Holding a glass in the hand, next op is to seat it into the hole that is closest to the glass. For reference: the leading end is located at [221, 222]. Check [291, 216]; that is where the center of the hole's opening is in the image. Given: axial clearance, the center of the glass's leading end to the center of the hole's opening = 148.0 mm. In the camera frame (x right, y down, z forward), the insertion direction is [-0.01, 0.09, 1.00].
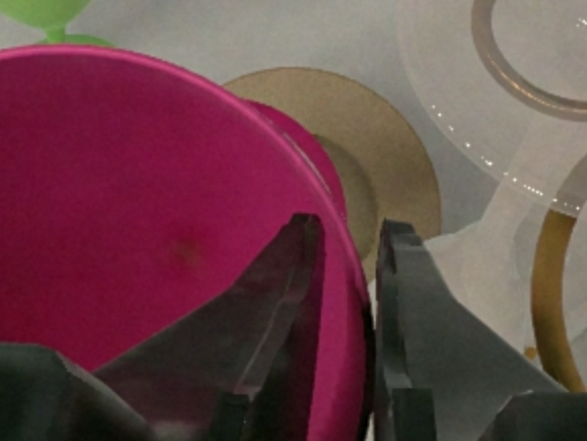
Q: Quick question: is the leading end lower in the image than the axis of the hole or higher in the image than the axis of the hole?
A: Higher
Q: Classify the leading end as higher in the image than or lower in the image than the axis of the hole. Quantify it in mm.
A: Higher, 9 mm
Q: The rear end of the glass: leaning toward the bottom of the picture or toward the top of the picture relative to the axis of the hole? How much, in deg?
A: Down, 2°
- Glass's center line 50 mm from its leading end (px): [195, 243]
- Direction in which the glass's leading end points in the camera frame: [-0.02, 0.06, 1.00]
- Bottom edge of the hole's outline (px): [291, 303]
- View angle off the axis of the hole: 6°
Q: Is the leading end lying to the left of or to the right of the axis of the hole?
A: Left
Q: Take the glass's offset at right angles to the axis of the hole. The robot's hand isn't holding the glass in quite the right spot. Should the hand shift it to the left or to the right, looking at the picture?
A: It should shift it to the right.
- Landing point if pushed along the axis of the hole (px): [268, 197]
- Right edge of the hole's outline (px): [377, 216]
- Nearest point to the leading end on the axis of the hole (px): [256, 251]
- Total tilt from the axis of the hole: 2°
